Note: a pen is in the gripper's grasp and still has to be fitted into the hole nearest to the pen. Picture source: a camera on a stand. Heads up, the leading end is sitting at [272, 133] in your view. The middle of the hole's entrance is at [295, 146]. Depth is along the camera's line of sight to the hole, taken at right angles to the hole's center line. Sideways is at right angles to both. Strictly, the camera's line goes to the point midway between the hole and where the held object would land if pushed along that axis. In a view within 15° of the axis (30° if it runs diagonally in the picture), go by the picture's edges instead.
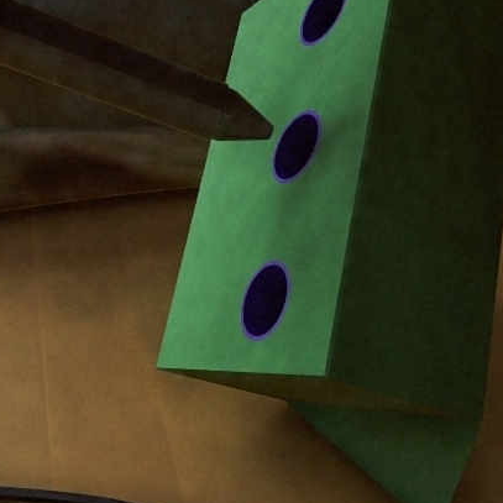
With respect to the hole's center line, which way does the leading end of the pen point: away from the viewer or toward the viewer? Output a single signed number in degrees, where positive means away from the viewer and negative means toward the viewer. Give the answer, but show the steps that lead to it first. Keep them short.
If it were straight, the pen would be seen about 63° from end-on
It's seen about 77° from end-on
Its tail end leans 77 - 63 = 14° away from the viewer, so its leading end points toward the viewer
=> -14

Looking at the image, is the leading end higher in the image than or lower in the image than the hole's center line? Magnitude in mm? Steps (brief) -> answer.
Leading end at [272, 133], hole at [295, 146]
Gap along the axis ≈ 6.5 mm
Pushed straight in, it lands at [296, 145]
Its miss has a component of 1.3 px toward the top of the picture
Scale that way ≈ 4.67 px/mm
Offset = 1.3 / 4.67 = 0.3 mm
=> Higher, 0.3 mm

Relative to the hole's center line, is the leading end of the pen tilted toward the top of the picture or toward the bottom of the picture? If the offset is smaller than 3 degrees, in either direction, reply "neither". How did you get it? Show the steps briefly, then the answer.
Leading end at [272, 133]
50 mm back along its center line: [30, 41]
If it were straight, that would be at [39, 14]
The difference has a component of 28.8 px toward the bottom of the picture
At about 5.63 px/mm, that's 28.8 / 5.63 = 5.1 mm
Its tail end leans asin(5.1 / 50) = 6° that way, so its leading end points toward the top of the picture
=> Up
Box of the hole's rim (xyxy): [274, 114, 318, 179]
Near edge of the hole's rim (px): [311, 154]
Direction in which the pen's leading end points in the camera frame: [0.91, 0.29, 0.31]
